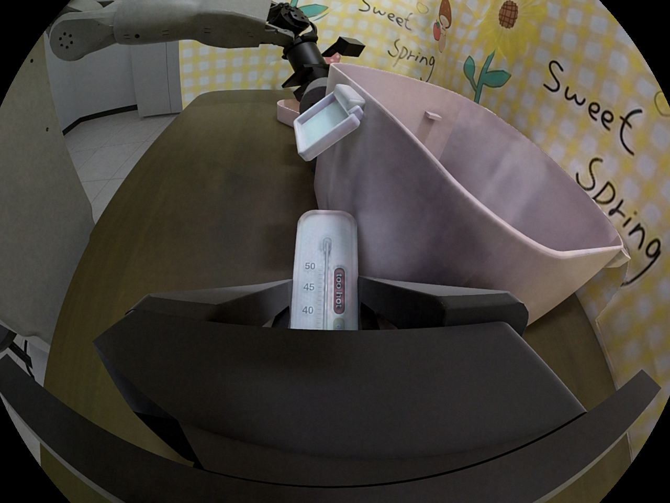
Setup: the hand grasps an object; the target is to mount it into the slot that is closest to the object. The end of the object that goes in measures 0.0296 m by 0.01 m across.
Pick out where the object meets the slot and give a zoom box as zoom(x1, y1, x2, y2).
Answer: zoom(160, 50, 540, 430)
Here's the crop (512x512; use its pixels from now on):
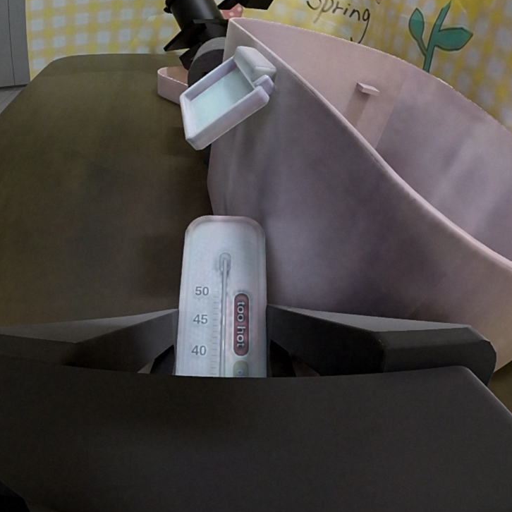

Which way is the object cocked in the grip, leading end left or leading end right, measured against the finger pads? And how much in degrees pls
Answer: Right, 0.2°

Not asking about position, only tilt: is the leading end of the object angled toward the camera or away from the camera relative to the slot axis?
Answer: Toward

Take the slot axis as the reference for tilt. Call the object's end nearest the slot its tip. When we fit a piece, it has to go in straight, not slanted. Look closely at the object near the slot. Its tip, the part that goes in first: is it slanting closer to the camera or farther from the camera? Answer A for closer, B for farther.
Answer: A

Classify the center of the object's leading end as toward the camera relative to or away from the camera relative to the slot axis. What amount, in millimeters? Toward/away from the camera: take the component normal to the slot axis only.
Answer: Away, 9 mm

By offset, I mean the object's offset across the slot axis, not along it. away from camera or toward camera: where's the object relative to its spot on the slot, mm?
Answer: away from camera, 9 mm

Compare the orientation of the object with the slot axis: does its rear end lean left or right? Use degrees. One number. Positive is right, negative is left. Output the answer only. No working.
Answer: -0.1

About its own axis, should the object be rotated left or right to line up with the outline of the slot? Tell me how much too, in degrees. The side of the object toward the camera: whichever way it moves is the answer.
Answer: Right, 6.7°

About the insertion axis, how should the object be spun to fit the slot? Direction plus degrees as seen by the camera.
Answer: CW 6.7°
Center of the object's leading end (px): (225, 221)
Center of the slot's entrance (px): (221, 80)
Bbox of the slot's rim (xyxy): [200, 71, 242, 89]
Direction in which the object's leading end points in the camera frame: [0.01, -0.91, 0.42]

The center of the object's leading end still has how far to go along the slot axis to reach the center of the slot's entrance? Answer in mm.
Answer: Hard to tell at this size: about 134 to 161 mm. A closer look would settle it.
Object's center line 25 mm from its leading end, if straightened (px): (224, 269)
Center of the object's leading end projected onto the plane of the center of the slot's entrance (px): (228, 91)
